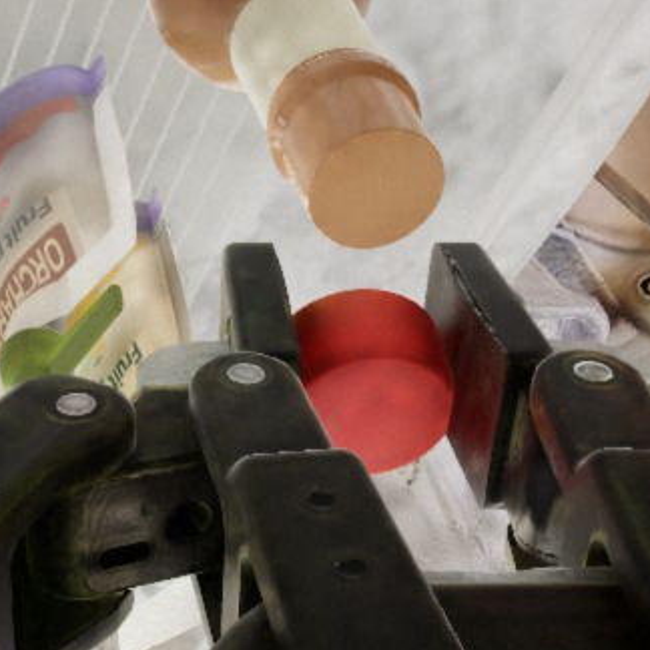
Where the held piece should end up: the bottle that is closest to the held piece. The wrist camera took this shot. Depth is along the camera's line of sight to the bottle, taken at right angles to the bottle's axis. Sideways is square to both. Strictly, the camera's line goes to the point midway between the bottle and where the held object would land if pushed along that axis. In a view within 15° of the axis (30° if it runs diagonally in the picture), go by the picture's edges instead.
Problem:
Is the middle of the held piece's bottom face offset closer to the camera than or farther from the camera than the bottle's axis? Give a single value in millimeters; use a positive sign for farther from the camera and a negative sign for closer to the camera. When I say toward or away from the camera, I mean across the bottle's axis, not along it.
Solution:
2
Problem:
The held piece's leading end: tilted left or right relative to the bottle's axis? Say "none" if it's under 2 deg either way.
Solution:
right
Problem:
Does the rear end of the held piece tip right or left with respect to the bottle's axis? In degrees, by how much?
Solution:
8 deg left
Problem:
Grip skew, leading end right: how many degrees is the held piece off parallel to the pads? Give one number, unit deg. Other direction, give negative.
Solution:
1
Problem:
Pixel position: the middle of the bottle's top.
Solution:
(376, 191)
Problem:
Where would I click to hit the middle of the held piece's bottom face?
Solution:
(352, 355)
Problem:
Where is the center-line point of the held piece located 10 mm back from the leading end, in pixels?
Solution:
(362, 406)
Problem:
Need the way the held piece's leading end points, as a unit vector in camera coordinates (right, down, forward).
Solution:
[-0.03, -0.69, 0.72]
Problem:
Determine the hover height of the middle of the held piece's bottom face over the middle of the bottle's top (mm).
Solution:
31
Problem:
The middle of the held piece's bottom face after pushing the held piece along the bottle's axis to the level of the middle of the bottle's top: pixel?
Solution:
(304, 234)
